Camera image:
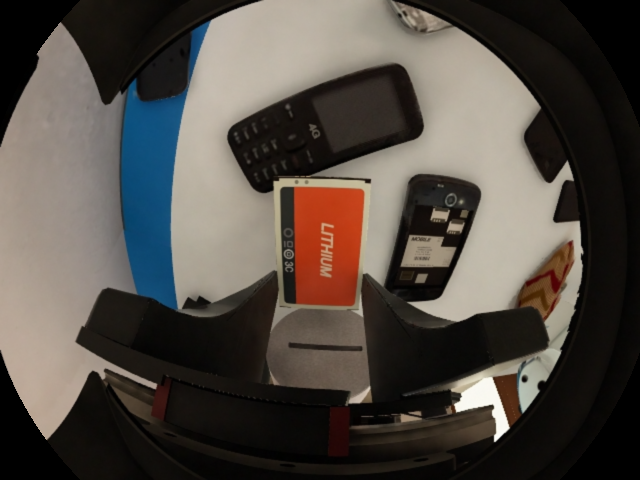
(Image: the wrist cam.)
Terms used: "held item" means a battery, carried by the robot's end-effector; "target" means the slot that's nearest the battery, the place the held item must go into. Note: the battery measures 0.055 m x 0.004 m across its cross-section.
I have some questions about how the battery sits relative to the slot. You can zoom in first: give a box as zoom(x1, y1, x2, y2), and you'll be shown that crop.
zoom(140, 180, 430, 470)
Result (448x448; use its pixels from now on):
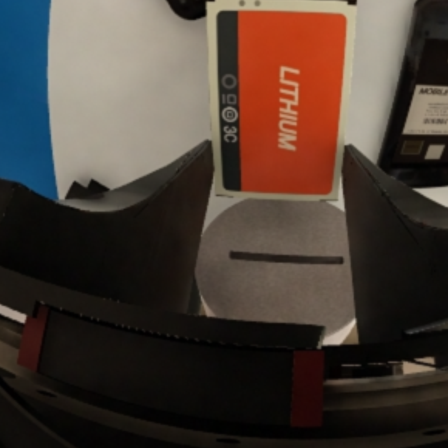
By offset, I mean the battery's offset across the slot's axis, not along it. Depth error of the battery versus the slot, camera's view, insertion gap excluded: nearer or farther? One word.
farther
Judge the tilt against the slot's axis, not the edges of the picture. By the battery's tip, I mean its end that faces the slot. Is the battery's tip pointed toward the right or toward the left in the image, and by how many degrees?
Toward the right, 2°
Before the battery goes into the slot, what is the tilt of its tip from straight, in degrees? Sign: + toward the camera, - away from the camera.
+13°
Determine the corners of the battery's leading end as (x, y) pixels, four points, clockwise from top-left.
(218, 191), (335, 196), (336, 201), (216, 196)
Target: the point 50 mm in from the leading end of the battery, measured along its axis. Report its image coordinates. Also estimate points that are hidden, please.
(278, 91)
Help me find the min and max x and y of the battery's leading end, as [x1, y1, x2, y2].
[216, 191, 336, 201]
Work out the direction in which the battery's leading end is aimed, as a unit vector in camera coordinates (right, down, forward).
[-0.02, 0.94, 0.34]
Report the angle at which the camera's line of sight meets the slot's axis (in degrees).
31 deg
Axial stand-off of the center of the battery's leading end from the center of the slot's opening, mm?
29.6 mm
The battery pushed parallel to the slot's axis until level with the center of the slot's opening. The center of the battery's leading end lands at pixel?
(274, 234)
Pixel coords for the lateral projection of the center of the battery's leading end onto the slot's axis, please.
(290, 223)
